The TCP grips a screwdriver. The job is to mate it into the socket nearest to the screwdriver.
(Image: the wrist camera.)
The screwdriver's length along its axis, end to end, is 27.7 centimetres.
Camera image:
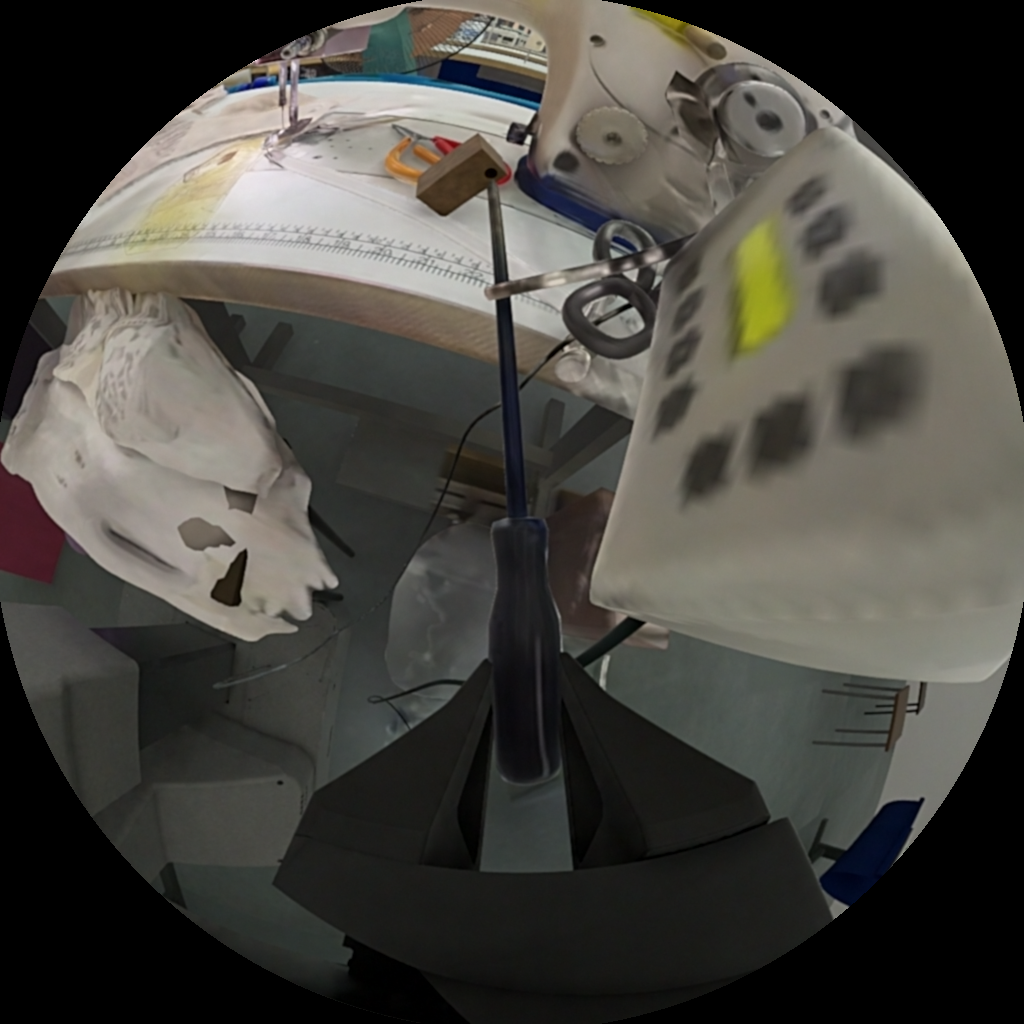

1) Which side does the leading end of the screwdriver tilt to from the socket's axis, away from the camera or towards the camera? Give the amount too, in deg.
3 degrees towards

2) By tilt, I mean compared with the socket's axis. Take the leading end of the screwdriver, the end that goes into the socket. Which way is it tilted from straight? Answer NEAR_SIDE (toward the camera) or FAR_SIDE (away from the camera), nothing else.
NEAR_SIDE

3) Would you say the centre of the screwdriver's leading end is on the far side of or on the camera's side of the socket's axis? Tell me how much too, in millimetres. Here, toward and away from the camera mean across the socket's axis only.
3.5 mm to the far side

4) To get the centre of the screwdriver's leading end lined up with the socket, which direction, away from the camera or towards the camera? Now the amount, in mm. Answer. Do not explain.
3.5 mm towards

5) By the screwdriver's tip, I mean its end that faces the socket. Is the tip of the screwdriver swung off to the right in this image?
Yes.

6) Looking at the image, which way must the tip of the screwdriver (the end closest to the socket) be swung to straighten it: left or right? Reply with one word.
left

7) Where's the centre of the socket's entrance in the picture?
x=491, y=173

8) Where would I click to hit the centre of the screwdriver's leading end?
x=492, y=180

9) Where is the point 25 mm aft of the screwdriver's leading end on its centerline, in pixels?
x=493, y=200

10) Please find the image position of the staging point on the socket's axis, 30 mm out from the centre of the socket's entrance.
x=496, y=194

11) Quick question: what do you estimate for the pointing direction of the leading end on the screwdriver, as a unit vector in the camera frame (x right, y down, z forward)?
[-0.06, -0.99, 0.15]

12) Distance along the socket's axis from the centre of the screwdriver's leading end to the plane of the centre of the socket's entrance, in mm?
2.8 mm

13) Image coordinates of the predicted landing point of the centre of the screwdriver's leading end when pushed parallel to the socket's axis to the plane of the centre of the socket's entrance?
x=491, y=178
